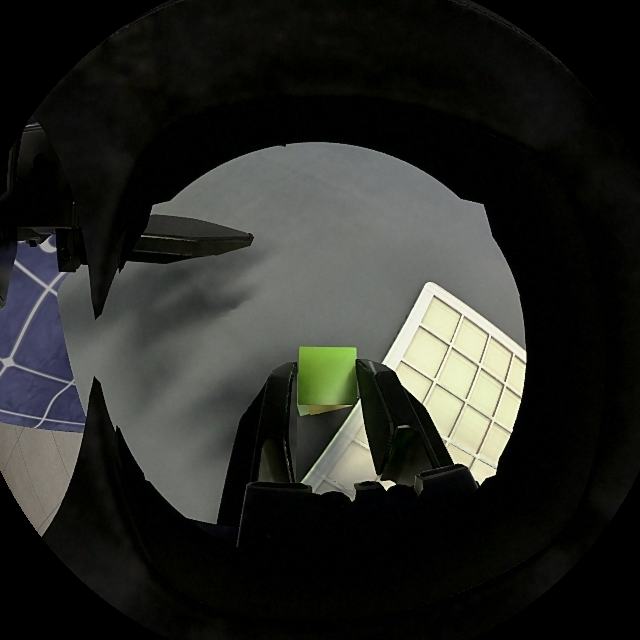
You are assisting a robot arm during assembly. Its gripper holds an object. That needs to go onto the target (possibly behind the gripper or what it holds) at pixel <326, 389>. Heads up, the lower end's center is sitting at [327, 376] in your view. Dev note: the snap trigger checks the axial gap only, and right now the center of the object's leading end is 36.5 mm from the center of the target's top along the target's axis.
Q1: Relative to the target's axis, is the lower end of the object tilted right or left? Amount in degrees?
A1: Hard to tell from this view: somewhere between 13° left and 31° right. A closer look or another angle would help.

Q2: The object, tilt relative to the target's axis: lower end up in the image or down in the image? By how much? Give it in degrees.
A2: Hard to tell from this view: somewhere between 9° up and 36° down. I'd look again from closer, or from another side.

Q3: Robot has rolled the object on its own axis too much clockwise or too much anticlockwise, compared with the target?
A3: clockwise

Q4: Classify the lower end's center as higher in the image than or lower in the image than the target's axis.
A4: Higher

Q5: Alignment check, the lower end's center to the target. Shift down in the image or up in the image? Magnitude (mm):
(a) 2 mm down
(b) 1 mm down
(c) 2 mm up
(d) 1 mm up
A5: a

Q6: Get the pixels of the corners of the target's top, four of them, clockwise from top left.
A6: [300, 372], [343, 363], [353, 405], [309, 415]

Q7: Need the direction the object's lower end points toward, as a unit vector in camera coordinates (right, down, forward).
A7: [-0.04, 0.34, 0.94]

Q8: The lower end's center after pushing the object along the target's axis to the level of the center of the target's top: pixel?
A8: [324, 385]
